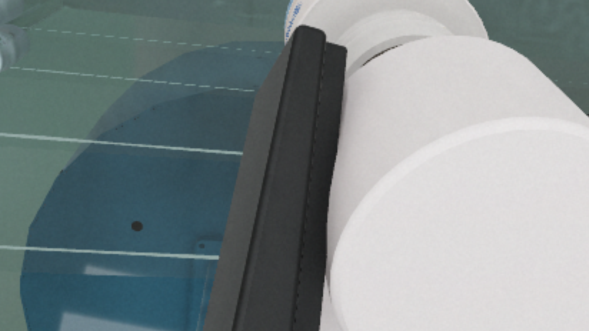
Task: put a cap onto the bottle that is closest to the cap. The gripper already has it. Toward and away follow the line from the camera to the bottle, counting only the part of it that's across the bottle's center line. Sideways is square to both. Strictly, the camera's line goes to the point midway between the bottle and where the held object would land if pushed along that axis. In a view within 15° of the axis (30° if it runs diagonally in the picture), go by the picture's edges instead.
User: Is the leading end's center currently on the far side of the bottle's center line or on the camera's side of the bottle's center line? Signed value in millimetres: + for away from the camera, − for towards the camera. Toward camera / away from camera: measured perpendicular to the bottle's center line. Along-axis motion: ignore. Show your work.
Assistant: Leading end at (437, 161), bottle at (412, 114)
Gap along the axis ≈ 9.6 mm
Pushed straight on, it lands at (425, 139)
Its miss has a component of 27.8 px away from the camera
Scale that way ≈ 5.66 px/mm
Offset = 27.8 / 5.66 = 4.9 mm
Final answer: 4.9
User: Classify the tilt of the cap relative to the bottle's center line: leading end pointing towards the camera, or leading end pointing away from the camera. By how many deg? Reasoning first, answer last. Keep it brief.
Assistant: If it were straight, the cap would be seen about 26° from end-on
It's seen about 35° from end-on
Its rear end leans 35 - 26 = 9° away from the camera, so its leading end points towards the camera
Final answer: towards, 9°
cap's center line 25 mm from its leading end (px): (494, 263)
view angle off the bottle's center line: 21°
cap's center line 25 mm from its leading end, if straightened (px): (481, 242)
